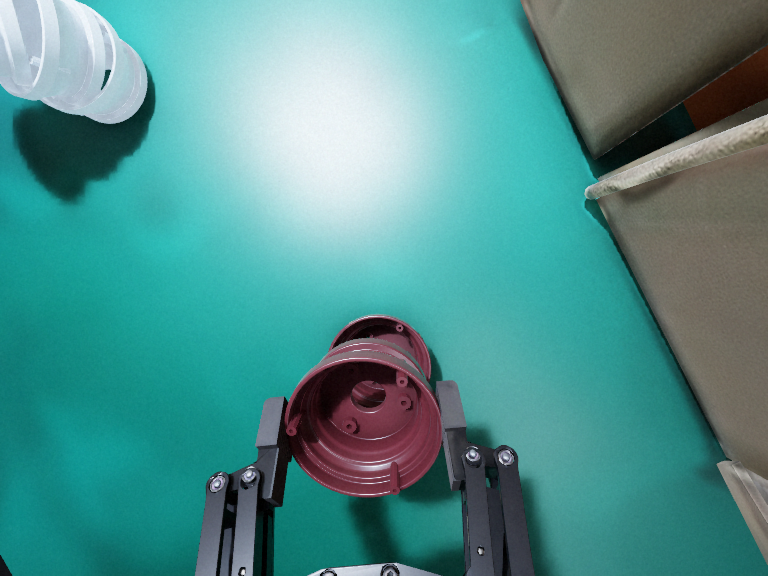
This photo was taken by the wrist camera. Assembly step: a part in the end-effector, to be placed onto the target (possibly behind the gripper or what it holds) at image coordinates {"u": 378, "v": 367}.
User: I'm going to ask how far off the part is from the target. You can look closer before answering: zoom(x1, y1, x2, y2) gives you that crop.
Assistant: zoom(270, 250, 520, 500)
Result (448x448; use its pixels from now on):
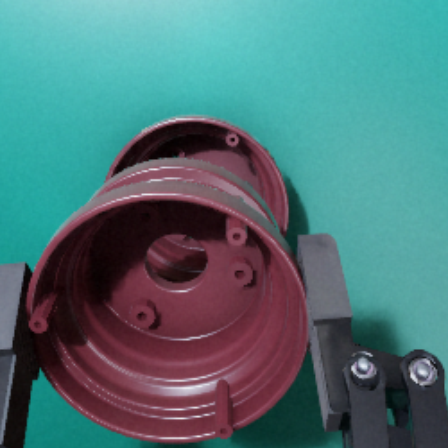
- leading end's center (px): [177, 255]
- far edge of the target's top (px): [166, 299]
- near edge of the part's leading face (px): [207, 161]
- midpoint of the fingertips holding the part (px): [167, 285]
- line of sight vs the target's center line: 18 degrees
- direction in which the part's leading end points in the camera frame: [0.04, -0.23, 0.97]
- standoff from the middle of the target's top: 37.1 mm
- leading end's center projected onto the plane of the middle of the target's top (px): [191, 210]
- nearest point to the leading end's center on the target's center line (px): [180, 256]

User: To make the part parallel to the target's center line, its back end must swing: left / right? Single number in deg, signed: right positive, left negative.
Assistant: -4

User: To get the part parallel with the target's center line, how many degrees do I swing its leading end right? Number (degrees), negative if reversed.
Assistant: +4

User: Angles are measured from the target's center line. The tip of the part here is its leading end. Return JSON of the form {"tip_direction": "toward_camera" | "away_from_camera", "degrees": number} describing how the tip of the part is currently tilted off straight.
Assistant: {"tip_direction": "toward_camera", "degrees": 8}

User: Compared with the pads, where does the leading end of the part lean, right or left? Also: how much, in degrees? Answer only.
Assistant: 2 degrees right
